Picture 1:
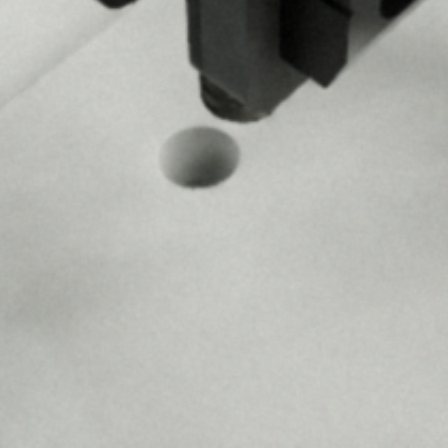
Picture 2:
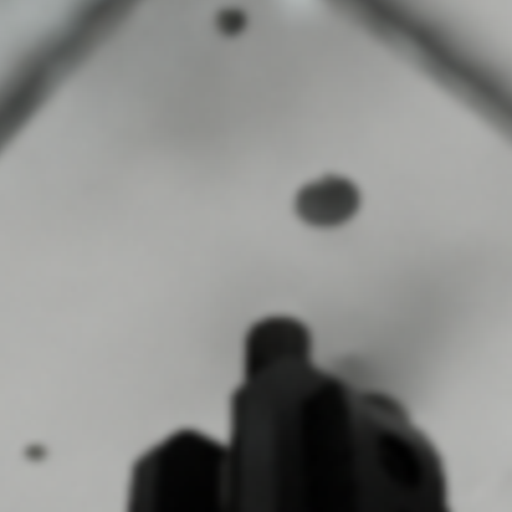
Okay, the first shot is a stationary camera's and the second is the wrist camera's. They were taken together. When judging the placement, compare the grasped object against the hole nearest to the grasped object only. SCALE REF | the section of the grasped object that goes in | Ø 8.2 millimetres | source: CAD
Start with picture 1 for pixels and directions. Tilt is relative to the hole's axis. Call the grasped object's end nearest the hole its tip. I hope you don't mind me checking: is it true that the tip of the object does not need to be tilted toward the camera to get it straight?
No
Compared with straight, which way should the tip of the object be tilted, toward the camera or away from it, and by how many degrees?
Toward the camera, 5.6°
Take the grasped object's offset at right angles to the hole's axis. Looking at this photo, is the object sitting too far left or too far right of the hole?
It's sitting too far right.
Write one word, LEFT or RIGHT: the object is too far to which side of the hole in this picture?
RIGHT
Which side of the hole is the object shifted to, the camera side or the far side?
The camera side, 9.0 mm.
